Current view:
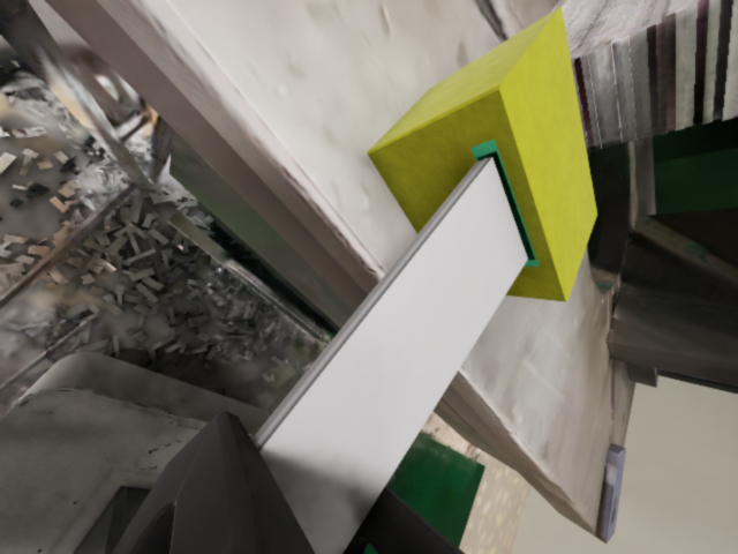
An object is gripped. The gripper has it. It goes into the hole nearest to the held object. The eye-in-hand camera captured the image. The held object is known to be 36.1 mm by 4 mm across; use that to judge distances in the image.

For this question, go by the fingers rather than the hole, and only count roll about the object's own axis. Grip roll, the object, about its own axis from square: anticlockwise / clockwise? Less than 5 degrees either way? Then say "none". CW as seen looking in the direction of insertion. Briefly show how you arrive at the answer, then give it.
Across its leading end, its midline runs from (498, 214) to (512, 214)
Square in the fingers, that would run from (498, 215) to (512, 214)
So it's rolled about 2° clockwise
So: none
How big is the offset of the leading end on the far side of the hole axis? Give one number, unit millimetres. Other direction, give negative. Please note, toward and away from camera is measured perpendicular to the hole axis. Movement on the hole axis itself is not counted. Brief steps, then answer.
Leading end at (505, 214), hole at (508, 213)
Gap along the axis ≈ 0.5 mm
Pushed straight in, it lands at (506, 213)
Its miss has a component of 0.7 px further from the camera
Scale that way ≈ 2.83 px/mm
Offset = 0.7 / 2.83 = 0.2 mm
So: 0.2
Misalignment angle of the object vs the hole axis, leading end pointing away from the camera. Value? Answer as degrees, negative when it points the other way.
-5
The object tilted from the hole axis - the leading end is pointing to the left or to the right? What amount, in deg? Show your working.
Leading end at (505, 214)
50 mm back along its center line: (402, 360)
If it were straight, that would be at (421, 369)
The difference has a component of 21.2 px to the left
At about 4.72 px/mm, that's 21.2 / 4.72 = 4.5 mm
Its tail end leans asin(4.5 / 50) = 5° that way, so its leading end points to the right
So: 5 degrees right
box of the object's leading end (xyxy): [477, 156, 528, 259]
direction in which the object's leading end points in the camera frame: [0.62, -0.74, 0.27]
